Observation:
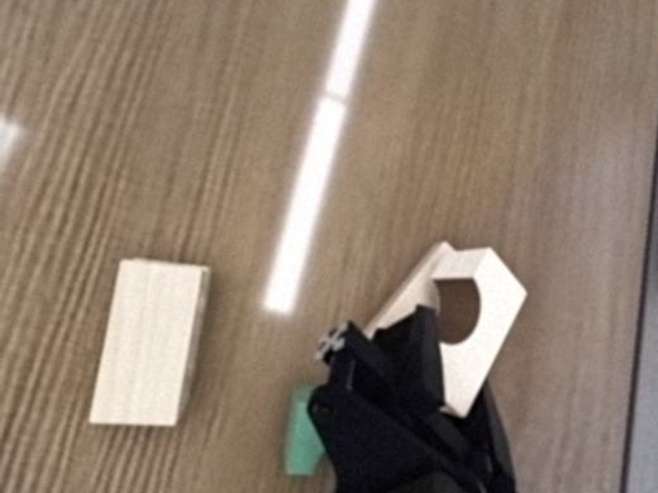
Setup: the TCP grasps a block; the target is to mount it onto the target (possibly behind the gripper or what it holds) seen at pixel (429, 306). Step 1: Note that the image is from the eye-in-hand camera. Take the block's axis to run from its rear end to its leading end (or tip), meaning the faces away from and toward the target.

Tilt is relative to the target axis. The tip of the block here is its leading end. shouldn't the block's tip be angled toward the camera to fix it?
no
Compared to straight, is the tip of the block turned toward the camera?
Yes
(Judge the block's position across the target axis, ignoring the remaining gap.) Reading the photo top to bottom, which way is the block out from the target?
Toward the bottom
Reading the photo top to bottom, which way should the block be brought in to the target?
Toward the top
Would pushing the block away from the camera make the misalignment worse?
No
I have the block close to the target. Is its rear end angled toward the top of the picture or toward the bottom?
Top
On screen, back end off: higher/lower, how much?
Higher, 6°
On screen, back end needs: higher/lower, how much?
Lower, 6°
